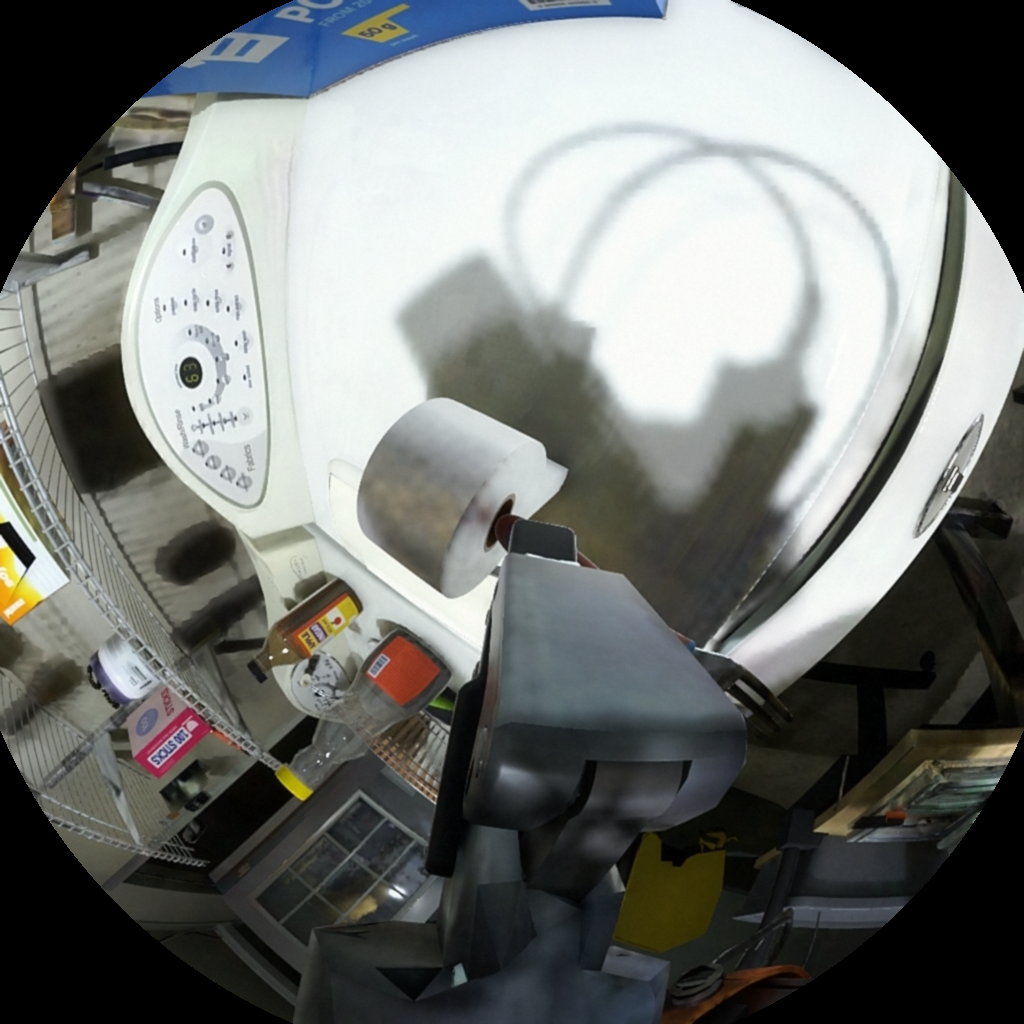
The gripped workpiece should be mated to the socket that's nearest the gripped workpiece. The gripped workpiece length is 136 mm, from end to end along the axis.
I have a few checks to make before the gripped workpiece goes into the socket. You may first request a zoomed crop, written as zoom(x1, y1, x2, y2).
zoom(440, 450, 540, 550)
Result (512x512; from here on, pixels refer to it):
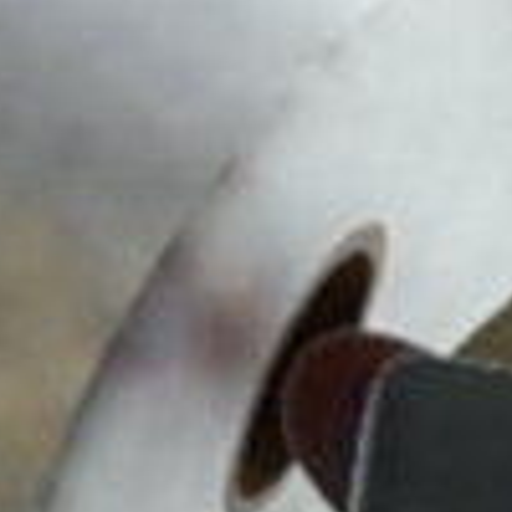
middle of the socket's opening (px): [304, 378]

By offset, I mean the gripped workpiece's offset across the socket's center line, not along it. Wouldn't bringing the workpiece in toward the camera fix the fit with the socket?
No

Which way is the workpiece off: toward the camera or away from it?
Toward the camera, 8.8 mm.
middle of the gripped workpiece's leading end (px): [295, 368]
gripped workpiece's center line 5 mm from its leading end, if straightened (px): [349, 400]
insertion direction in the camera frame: [-0.82, -0.49, 0.29]
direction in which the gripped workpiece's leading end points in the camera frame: [-0.75, -0.54, 0.37]
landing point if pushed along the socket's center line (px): [277, 357]

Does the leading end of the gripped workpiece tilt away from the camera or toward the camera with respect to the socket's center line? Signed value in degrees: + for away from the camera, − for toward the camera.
5
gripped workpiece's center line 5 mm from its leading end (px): [344, 404]

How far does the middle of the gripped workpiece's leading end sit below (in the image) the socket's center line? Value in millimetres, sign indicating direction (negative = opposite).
-0.3

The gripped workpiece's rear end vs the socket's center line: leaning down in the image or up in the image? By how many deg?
down, 5°
